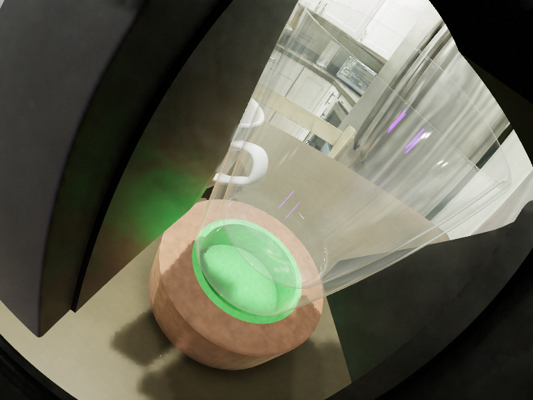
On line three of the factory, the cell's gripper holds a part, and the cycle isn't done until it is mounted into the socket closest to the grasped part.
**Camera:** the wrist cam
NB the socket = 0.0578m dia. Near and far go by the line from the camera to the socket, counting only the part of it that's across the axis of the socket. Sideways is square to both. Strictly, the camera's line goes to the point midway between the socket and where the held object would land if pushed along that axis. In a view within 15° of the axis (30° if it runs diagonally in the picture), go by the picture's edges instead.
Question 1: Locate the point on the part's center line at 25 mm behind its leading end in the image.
(289, 221)
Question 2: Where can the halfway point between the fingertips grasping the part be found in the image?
(271, 229)
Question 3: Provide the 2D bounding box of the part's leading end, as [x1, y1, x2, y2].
[194, 212, 300, 317]
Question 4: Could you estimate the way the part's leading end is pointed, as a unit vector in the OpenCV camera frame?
[-0.55, 0.67, 0.51]
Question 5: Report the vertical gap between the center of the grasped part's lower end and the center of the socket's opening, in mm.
27.3
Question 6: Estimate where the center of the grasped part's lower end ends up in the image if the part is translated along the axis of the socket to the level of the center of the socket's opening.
(226, 289)
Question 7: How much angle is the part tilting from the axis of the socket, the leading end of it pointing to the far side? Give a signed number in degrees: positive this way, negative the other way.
-4
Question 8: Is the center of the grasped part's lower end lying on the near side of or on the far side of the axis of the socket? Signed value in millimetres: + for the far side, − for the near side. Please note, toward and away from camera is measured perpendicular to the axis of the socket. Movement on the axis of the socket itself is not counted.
-22.5
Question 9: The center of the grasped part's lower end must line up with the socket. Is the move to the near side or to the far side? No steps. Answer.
far side
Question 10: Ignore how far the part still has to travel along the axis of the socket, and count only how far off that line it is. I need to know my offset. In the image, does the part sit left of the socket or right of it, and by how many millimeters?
Left of it, 1.6 mm
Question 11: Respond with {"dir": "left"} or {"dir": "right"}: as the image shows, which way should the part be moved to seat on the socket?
{"dir": "right"}
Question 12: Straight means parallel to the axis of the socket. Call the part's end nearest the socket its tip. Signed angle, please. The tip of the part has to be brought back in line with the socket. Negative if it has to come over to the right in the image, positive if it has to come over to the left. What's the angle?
-3°
